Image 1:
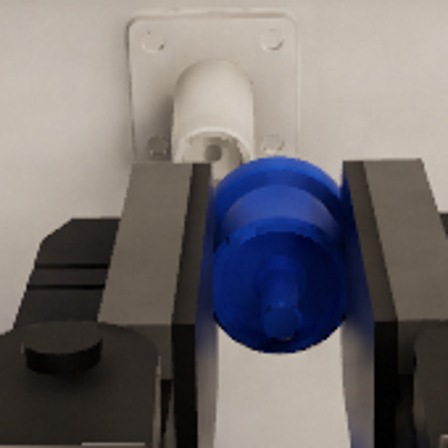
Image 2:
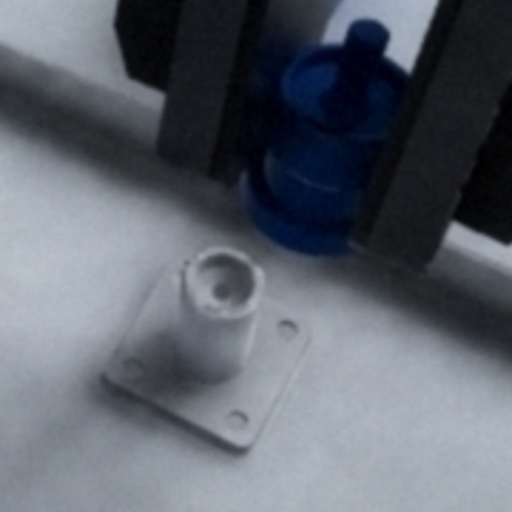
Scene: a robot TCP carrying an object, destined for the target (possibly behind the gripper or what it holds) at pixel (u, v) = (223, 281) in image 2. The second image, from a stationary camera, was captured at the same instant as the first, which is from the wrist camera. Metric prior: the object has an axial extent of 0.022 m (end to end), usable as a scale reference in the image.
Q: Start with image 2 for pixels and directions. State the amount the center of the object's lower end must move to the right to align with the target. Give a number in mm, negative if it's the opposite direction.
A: -6.5

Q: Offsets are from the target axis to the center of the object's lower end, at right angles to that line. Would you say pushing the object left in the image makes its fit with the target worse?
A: No

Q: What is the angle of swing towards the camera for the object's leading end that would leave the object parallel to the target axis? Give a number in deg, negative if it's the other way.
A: -10.2

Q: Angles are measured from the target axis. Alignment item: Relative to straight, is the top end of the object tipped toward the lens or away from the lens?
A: The top end is tipped 10.2° away from the lens.
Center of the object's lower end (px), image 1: [277, 224]
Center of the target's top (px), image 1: [212, 164]
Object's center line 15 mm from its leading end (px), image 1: [279, 290]
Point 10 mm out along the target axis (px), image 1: [212, 217]
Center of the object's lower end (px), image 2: [313, 203]
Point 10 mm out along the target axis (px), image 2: [234, 229]
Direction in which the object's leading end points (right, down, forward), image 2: [-0.06, 0.66, 0.75]
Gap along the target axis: 15.8 mm
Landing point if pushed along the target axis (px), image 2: [290, 287]
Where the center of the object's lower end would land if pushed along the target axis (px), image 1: [273, 140]

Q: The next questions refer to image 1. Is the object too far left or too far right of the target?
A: right

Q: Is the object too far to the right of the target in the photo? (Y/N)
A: Y
